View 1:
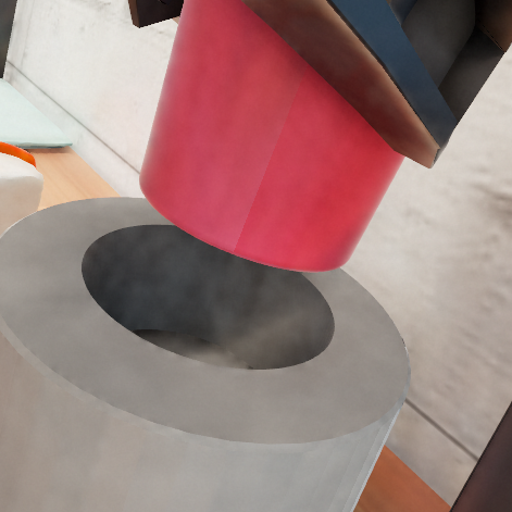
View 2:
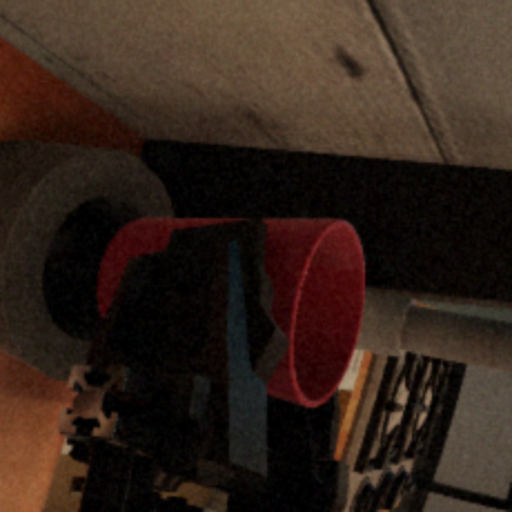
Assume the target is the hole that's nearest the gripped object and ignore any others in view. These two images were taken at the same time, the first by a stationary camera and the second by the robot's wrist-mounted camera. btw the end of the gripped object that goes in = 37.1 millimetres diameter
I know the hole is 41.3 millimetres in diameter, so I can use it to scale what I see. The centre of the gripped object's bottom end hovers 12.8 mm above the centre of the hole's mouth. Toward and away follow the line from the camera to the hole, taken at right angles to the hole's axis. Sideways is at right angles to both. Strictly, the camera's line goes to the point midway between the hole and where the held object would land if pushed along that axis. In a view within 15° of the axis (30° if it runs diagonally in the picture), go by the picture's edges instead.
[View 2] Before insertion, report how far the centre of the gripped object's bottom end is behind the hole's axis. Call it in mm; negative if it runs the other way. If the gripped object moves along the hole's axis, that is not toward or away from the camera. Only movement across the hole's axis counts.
1.9
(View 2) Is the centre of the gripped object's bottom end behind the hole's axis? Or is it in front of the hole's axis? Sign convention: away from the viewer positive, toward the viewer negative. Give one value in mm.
1.9
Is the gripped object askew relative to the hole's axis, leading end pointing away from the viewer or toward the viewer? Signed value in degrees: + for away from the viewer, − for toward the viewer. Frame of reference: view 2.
-0.7
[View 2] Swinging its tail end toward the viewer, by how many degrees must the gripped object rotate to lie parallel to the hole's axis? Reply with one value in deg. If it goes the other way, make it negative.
0.7
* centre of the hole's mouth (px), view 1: (213, 283)
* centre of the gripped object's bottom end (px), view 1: (244, 217)
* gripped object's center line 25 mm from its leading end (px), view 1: (305, 62)
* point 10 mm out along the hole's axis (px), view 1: (231, 228)
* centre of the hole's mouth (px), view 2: (102, 269)
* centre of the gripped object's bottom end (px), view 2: (139, 280)
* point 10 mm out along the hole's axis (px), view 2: (127, 277)
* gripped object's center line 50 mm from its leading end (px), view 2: (313, 311)
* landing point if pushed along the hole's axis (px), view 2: (106, 270)
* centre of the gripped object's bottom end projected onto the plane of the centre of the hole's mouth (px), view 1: (221, 289)
